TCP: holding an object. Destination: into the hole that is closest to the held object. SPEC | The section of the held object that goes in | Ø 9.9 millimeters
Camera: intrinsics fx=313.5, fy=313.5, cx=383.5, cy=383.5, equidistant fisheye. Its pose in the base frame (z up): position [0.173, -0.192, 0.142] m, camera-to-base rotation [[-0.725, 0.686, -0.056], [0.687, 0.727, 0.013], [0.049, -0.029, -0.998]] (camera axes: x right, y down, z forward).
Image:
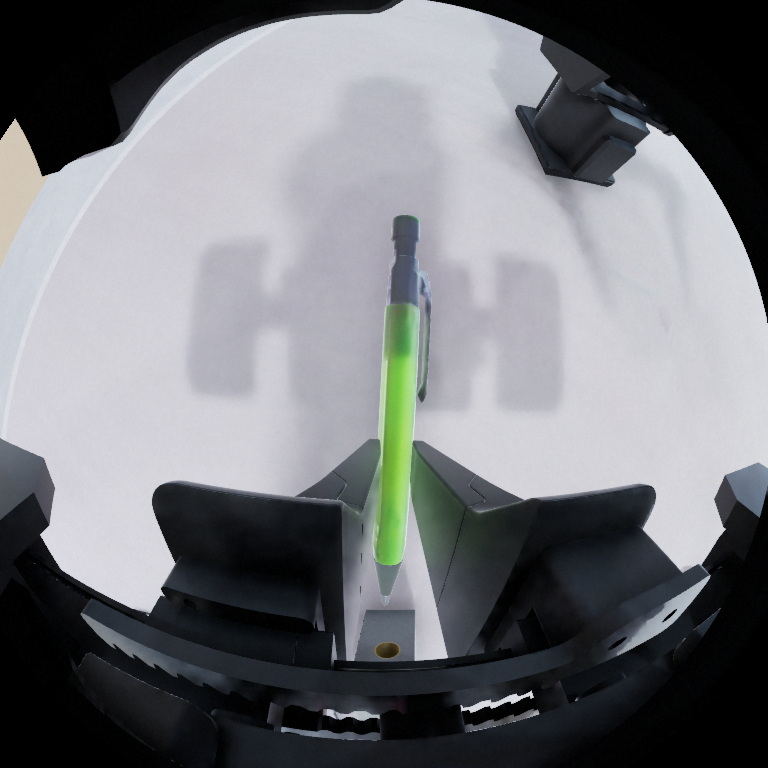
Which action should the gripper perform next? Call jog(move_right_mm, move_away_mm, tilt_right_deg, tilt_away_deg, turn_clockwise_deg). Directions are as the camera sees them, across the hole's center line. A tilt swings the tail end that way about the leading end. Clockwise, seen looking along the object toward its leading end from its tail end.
jog(-0.6, -2.4, -6, 2, 0)
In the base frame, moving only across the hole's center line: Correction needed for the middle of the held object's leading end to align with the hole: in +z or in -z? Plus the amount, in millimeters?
+z, 2 mm
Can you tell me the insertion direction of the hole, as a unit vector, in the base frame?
[0.64, 0.77, 0.00]
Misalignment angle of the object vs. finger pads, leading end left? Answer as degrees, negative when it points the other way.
0
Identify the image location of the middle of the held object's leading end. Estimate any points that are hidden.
[384, 606]
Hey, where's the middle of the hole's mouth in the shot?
[387, 650]
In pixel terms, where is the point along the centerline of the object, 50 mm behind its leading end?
[391, 503]
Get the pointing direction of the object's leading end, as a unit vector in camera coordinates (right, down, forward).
[-0.05, 1.00, 0.01]
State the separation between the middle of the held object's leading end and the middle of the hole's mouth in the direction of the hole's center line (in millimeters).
27 mm
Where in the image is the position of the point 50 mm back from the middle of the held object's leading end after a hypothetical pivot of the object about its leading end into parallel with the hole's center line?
[376, 501]
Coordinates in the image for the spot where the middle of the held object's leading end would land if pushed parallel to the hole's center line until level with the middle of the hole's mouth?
[388, 646]
